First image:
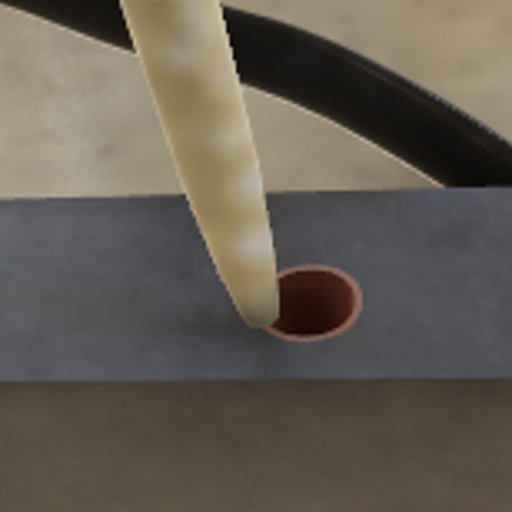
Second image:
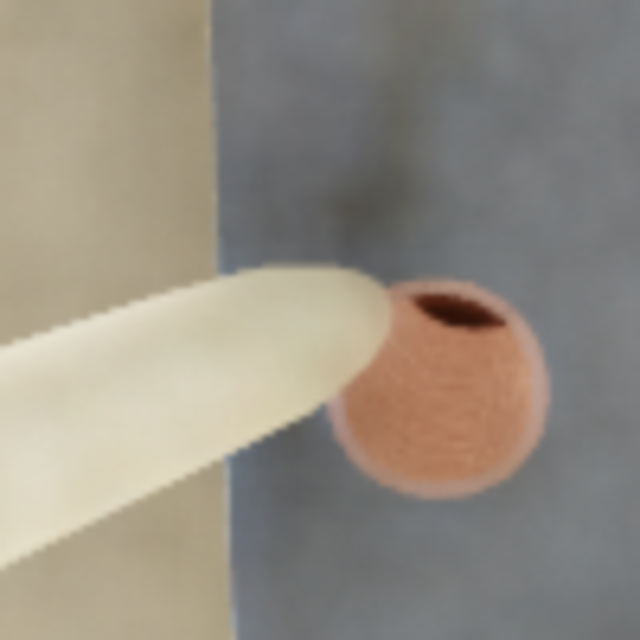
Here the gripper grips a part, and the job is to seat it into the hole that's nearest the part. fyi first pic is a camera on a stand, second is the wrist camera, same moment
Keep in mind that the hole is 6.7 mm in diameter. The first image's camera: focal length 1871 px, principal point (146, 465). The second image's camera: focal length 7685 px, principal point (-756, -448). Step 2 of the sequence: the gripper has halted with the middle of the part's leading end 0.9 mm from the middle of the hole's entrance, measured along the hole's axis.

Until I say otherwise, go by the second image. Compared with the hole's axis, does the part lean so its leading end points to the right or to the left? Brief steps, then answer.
Leading end at (359, 310)
30 mm back along its center line: (177, 378)
If it were straight, that would be at (306, 460)
The difference has a component of 130.7 px to the left
At about 31.8 px/mm, that's 130.7 / 31.8 = 4.1 mm
Its back end leans asin(4.1 / 30) = 8° that way, so its leading end points to the right
Final answer: right
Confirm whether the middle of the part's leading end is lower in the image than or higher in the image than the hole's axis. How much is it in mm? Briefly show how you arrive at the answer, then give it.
Leading end at (359, 310), hole at (436, 388)
Gap along the axis ≈ 0.9 mm
Pushed straight in, it lands at (361, 306)
Its miss has a component of 79.7 px toward the top of the picture
Scale that way ≈ 27.93 px/mm
Offset = 79.7 / 27.93 = 2.9 mm
Final answer: higher, 2.9 mm
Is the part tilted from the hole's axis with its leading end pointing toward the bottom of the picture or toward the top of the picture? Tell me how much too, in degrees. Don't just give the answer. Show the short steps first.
Leading end at (359, 310)
30 mm back along its center line: (177, 378)
If it were straight, that would be at (306, 460)
The difference has a component of 75.3 px toward the top of the picture
At about 31.31 px/mm, that's 75.3 / 31.31 = 2.4 mm
Its back end leans asin(2.4 / 30) = 5° that way, so its leading end points toward the bottom of the picture
Final answer: down, 5 degrees
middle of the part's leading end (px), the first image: (263, 319)
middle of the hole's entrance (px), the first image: (307, 302)
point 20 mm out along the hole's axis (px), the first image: (286, 76)
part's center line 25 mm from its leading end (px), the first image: (187, 64)
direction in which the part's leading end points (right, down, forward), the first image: [0.23, 0.54, 0.81]
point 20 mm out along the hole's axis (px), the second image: (408, 490)
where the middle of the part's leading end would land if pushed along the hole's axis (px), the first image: (264, 328)
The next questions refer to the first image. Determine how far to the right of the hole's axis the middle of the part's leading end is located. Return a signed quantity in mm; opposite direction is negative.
-3.3
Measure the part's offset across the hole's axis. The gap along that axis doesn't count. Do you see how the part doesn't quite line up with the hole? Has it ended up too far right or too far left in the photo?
It's ended up too far left.
